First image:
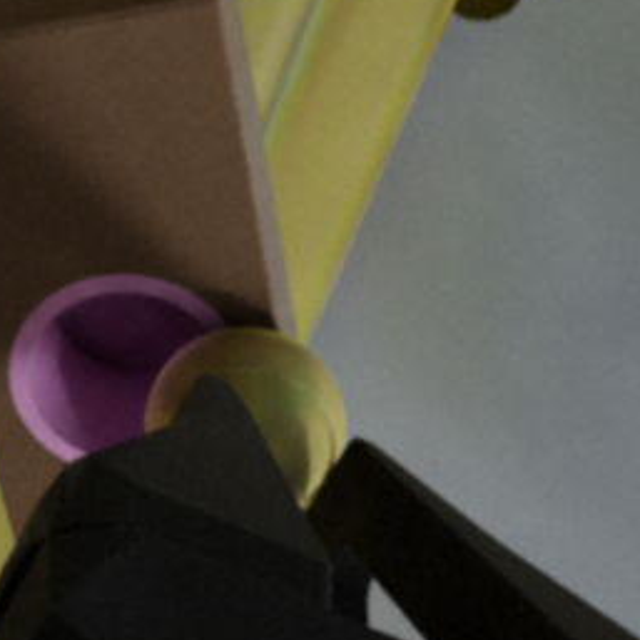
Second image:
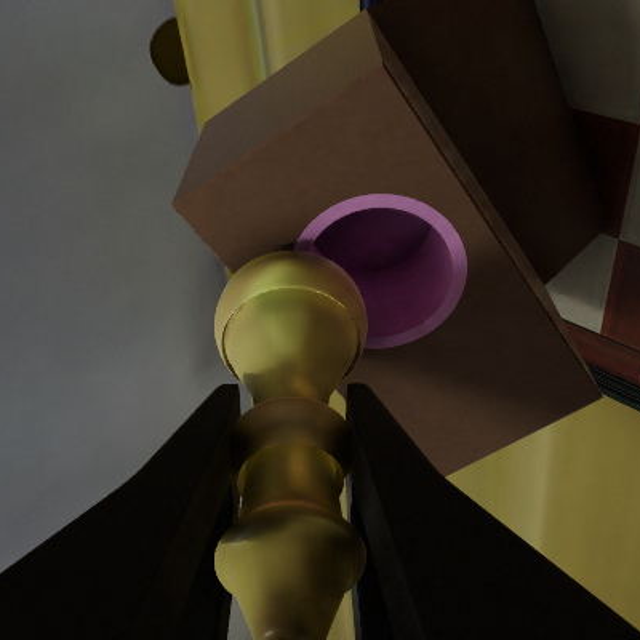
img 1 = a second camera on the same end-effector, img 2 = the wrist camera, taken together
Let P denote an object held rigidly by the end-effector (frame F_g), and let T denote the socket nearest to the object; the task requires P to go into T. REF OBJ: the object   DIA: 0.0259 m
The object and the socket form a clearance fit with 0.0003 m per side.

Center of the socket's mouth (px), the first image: [126, 379]
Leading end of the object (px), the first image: [246, 407]
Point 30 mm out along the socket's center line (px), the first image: [108, 510]
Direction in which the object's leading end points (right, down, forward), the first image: [0.09, -0.44, 0.89]
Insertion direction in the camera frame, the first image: [0.07, -0.46, 0.88]
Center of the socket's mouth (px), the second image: [378, 275]
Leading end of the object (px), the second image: [291, 309]
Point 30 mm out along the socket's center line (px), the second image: [393, 383]
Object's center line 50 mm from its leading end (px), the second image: [290, 550]
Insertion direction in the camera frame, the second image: [-0.03, -0.48, 0.88]
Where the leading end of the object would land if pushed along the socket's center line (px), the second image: [292, 299]
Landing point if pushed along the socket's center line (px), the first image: [246, 394]
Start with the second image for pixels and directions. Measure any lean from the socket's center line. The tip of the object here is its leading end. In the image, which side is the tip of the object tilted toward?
Left
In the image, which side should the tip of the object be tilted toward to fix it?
Right
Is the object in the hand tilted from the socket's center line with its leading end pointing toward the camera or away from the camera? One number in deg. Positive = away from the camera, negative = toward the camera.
-1
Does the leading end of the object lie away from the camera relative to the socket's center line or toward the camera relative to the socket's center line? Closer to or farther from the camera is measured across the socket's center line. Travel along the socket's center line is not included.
Away
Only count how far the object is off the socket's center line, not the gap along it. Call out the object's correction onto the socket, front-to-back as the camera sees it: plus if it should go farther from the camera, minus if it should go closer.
-4.2 mm
